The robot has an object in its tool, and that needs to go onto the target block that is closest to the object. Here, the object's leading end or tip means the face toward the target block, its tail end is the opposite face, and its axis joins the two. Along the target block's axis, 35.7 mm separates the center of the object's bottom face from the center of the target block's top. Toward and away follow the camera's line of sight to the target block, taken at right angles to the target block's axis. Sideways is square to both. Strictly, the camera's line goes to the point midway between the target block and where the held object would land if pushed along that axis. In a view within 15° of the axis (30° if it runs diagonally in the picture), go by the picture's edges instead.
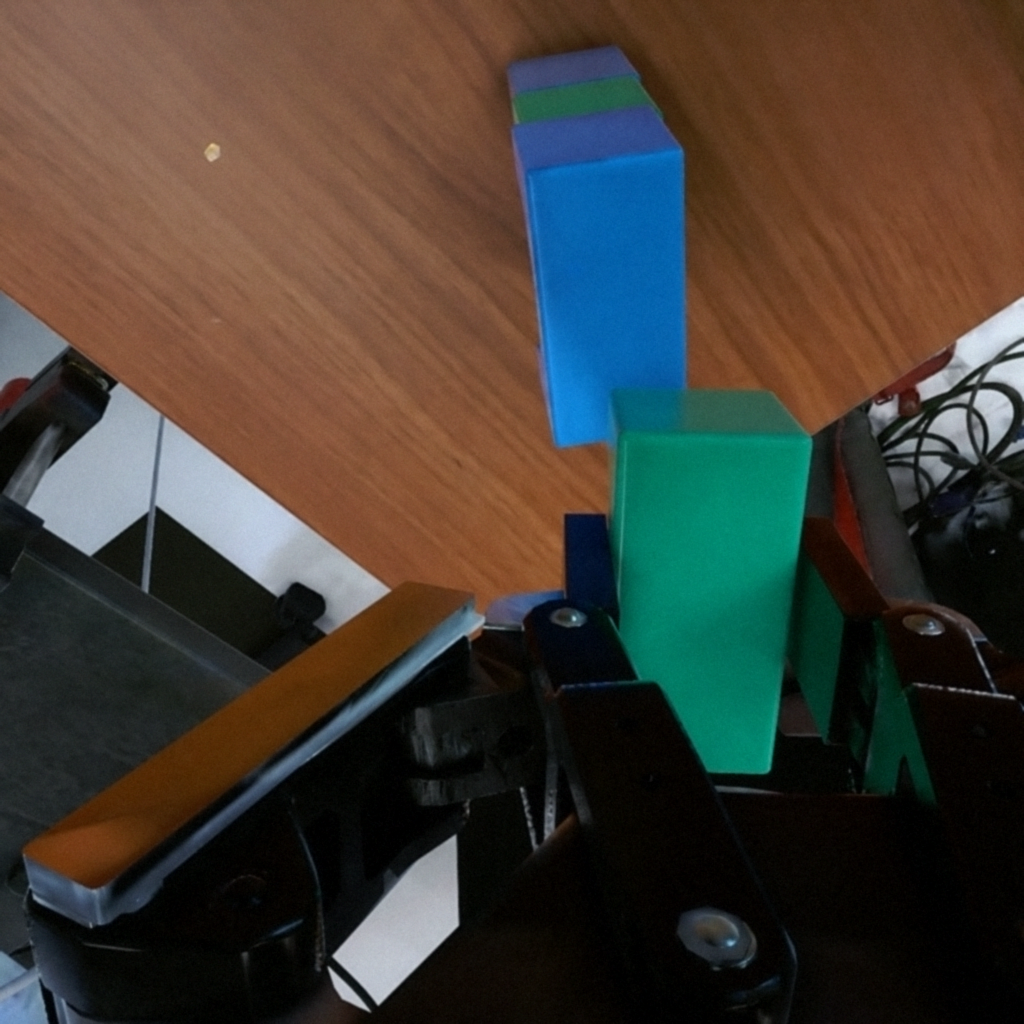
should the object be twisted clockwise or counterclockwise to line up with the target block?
counterclockwise

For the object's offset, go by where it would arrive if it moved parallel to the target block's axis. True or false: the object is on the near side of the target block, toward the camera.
False

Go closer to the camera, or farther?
Closer.

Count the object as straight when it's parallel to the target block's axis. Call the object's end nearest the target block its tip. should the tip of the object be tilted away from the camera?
no

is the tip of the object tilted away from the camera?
yes

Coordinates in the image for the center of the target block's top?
(613, 313)

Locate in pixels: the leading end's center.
(678, 544)

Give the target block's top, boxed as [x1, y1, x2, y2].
[522, 146, 688, 450]

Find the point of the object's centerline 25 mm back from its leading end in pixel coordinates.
(697, 604)

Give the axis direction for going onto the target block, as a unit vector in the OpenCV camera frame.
[-0.08, -0.61, 0.79]

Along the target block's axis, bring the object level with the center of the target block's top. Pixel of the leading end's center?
(643, 438)
